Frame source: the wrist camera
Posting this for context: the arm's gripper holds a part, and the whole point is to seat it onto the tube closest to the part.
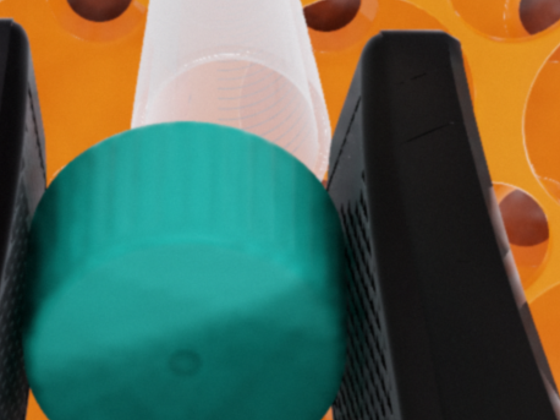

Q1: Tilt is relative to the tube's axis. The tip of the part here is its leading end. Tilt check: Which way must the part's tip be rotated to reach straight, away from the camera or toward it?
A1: The tip must be rotated 11° away from the camera.
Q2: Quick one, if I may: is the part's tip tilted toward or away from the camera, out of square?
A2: Toward
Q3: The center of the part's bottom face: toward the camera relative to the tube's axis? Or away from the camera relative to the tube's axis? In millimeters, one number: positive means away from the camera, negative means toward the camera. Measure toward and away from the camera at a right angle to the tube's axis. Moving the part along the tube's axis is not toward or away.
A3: -0.4
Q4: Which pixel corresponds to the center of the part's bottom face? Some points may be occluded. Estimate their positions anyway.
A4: (186, 253)
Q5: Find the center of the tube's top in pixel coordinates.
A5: (230, 142)
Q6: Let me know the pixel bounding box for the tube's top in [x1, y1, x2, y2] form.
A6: [129, 47, 330, 235]
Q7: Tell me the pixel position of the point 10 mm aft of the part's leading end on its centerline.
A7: (185, 352)
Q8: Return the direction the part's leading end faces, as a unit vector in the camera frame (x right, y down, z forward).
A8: [0.00, -0.48, 0.88]
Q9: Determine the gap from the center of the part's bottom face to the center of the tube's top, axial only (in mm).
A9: 21.1
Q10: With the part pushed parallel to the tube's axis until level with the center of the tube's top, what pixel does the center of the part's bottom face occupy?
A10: (189, 137)
